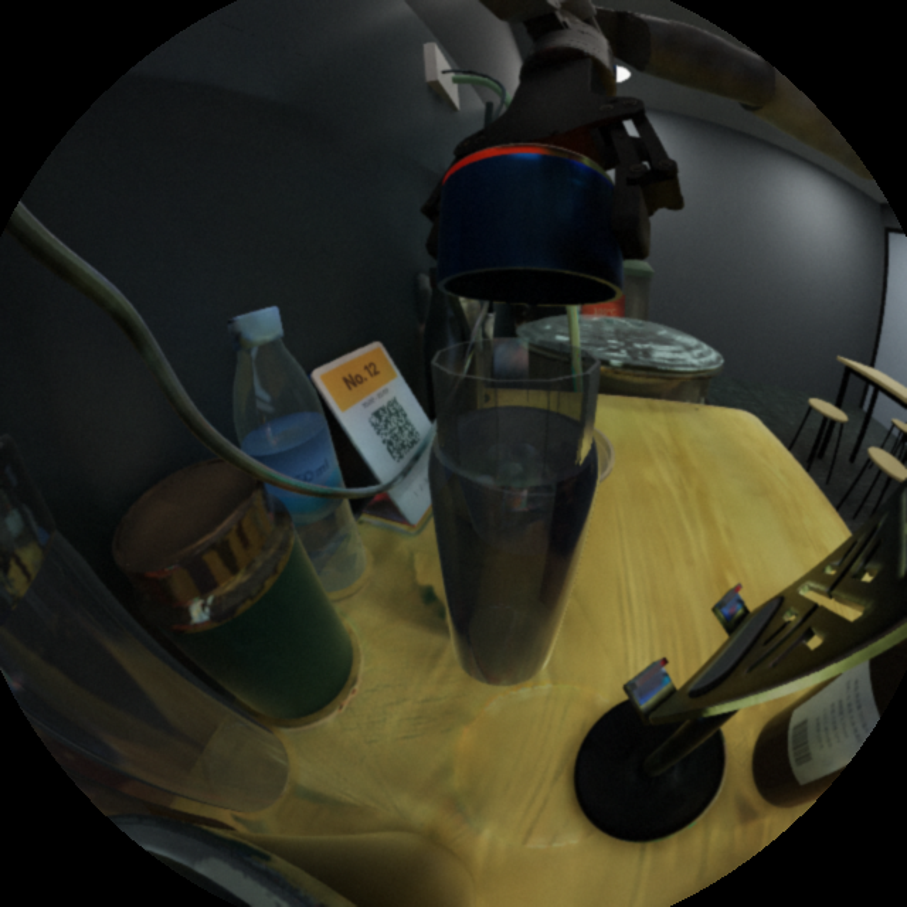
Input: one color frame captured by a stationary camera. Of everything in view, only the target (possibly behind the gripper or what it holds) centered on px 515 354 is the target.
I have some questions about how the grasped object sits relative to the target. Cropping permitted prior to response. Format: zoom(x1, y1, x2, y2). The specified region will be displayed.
zoom(400, 200, 700, 500)
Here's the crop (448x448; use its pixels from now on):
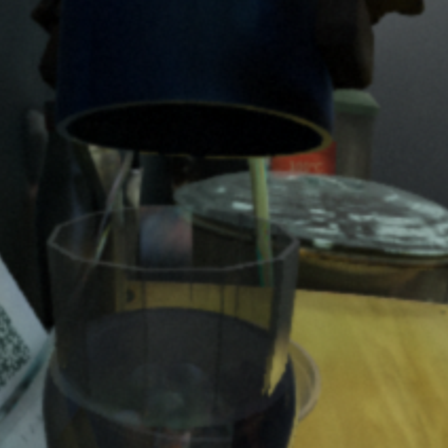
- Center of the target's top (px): x=173, y=230
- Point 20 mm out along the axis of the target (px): x=171, y=142

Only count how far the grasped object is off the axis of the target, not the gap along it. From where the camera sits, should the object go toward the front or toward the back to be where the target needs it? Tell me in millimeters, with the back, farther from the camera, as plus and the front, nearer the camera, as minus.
-8 mm

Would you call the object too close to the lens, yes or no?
No
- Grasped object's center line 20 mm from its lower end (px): x=194, y=55
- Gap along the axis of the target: 21 mm

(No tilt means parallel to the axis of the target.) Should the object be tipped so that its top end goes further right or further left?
left
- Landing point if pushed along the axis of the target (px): x=194, y=223
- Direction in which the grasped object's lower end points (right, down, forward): [-0.02, 0.96, 0.27]
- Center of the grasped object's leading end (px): x=194, y=135
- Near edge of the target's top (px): x=169, y=271

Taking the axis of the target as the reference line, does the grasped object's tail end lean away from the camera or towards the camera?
Away

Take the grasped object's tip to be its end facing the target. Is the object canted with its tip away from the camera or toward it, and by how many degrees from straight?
Tip toward the camera, 16°
